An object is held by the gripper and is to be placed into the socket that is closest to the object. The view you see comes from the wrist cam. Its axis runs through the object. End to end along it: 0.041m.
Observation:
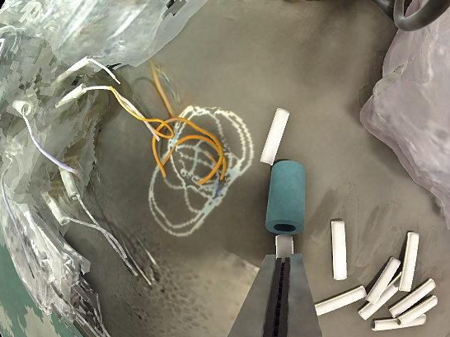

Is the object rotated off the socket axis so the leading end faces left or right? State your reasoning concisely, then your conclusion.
Leading end at [284, 236]
10 mm back along its center line: [284, 256]
If it were straight, that would be at [282, 256]
The difference has a component of 2.1 px right
At about 2.21 px/mm, that's 2.1 / 2.21 = 1.0 mm
Its back end leans asin(1.0 / 10) = 6° that way, so its leading end points left
Answer: left
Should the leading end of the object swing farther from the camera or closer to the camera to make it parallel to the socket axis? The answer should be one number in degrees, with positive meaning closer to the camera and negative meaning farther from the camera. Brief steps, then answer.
If it were straight, the object would be seen about 69° from end-on
It's seen about 75° from end-on
Its back end leans 75 - 69 = 6° farther from the camera, so its leading end points closer to the camera
Answer: -6
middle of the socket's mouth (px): [284, 227]
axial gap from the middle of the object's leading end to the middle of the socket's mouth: 3.5 mm
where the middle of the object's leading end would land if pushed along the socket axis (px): [284, 229]
